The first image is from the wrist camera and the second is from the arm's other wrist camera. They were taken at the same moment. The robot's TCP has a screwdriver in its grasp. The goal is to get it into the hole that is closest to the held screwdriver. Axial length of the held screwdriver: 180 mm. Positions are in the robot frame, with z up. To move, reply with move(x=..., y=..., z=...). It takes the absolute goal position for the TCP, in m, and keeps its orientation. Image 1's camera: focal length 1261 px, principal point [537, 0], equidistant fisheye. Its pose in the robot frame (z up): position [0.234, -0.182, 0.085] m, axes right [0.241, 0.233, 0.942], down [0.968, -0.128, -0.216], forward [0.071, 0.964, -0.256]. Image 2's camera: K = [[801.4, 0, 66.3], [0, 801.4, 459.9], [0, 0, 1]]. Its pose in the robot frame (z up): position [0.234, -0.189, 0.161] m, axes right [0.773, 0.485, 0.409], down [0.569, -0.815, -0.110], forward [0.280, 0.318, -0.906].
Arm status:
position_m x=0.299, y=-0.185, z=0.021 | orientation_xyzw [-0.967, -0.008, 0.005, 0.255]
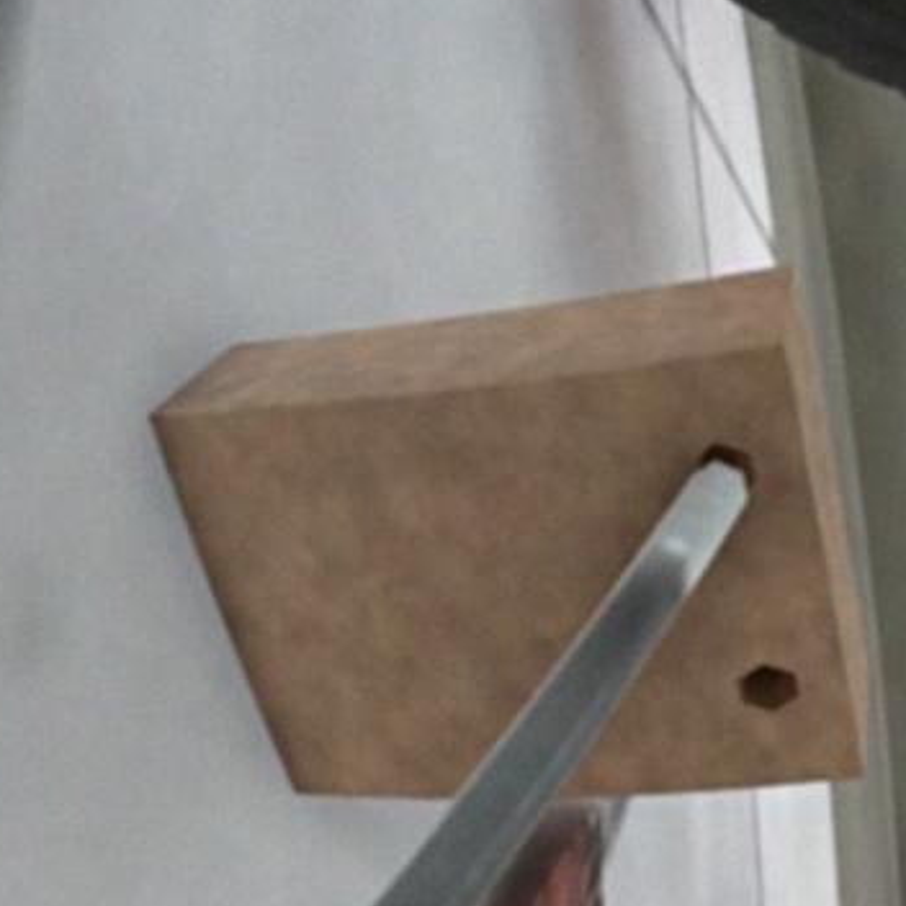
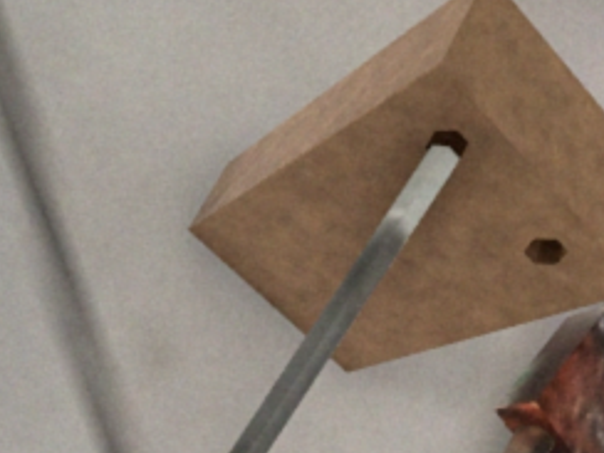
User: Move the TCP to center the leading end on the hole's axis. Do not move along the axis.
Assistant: move(x=0.299, y=-0.185, z=0.021)
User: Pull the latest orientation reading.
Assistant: [-0.967, -0.008, 0.005, 0.255]
